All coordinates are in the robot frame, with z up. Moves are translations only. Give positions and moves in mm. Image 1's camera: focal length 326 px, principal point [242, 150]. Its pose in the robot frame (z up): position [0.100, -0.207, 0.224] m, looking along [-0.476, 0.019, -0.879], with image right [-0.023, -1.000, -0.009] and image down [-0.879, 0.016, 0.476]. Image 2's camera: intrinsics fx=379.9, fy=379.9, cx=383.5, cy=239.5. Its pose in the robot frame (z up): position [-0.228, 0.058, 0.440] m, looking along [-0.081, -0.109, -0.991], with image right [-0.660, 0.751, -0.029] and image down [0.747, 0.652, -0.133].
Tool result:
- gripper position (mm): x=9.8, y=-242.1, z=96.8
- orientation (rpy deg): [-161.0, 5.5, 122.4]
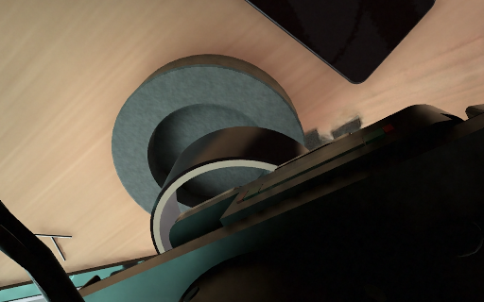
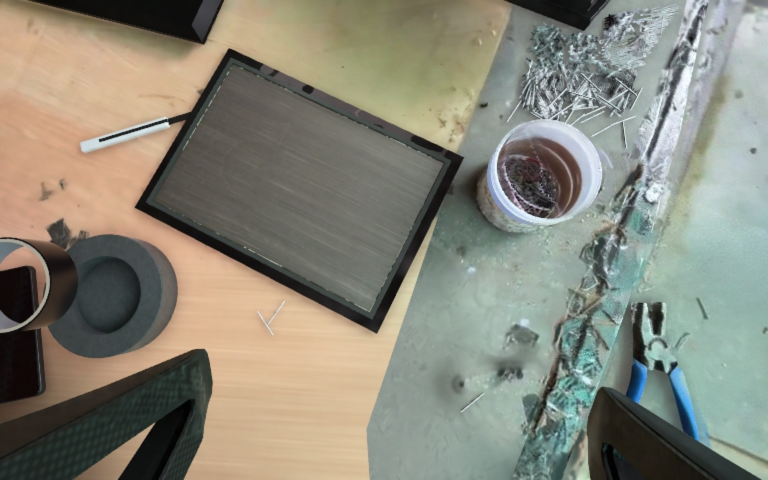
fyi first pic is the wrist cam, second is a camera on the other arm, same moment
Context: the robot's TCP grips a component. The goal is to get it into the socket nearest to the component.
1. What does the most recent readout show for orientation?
[-161.0, 5.5, 122.4]
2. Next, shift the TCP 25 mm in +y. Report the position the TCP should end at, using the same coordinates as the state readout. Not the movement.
x=9.8, y=-217.1, z=96.8
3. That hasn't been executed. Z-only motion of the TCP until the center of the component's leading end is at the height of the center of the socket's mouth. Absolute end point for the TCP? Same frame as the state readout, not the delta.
x=9.8, y=-242.1, z=41.6
